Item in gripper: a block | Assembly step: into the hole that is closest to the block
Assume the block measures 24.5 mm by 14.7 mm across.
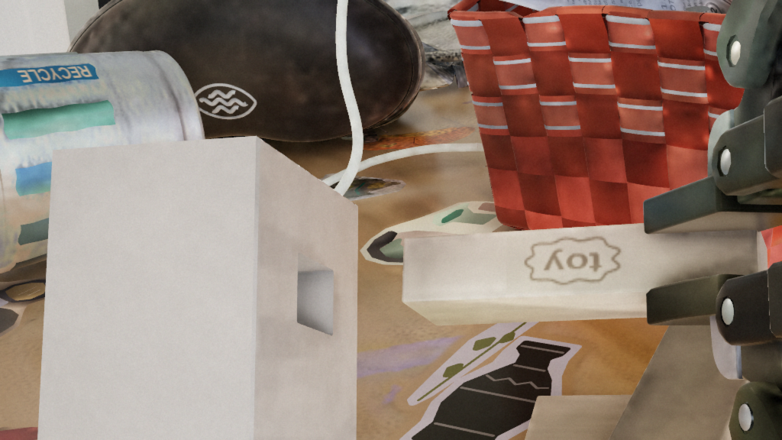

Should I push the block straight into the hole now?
No. Tilt the block's back end 4° away from the camera, pivoting on its leading end. Turn it 5° counterclockwise, as seen from its back end. Shift the block 1.9 mm down in the image and 6.2 mm toward the camera. Then guide it straight in.

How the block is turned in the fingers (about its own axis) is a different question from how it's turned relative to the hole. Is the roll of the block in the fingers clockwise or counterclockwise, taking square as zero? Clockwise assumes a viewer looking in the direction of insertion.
clockwise

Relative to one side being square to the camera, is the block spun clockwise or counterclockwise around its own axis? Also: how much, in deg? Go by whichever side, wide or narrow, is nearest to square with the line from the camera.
clockwise, 14°
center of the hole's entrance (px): [315, 295]
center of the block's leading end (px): [419, 282]
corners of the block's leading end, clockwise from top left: [402, 237], [436, 264], [435, 326], [400, 302]
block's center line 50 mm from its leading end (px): [643, 271]
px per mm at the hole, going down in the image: 4.5
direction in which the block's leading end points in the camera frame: [-0.94, 0.06, 0.33]
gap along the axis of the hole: 22.4 mm
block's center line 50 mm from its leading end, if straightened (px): [645, 274]
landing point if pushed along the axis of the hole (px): [324, 286]
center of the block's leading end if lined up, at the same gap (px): [412, 291]
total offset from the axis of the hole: 6.5 mm
